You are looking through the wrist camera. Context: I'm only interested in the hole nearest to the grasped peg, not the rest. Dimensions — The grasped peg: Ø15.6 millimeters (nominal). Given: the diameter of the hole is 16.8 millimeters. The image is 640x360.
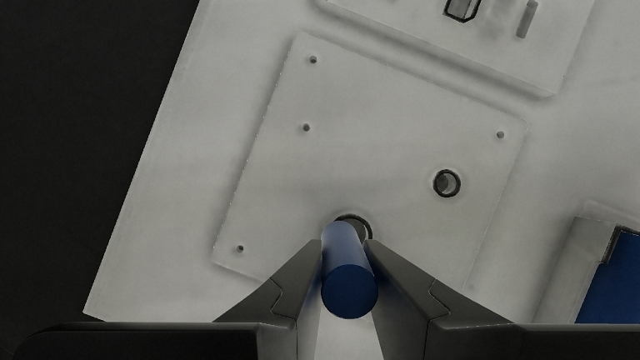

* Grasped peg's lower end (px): x=339, y=238
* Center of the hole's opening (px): x=349, y=237
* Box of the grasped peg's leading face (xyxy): [321, 220, 357, 255]
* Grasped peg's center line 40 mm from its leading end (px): x=347, y=278
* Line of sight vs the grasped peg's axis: 17°
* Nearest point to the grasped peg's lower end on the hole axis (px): x=351, y=239
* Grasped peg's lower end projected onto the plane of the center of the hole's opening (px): x=338, y=235
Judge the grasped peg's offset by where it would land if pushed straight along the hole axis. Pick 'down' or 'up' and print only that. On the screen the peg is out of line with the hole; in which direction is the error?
up
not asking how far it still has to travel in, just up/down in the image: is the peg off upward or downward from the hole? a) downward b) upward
b
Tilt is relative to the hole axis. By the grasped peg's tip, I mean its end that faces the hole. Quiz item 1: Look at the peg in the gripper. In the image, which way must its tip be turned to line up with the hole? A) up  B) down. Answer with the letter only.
B
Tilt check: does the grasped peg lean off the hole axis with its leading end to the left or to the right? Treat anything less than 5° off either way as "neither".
neither
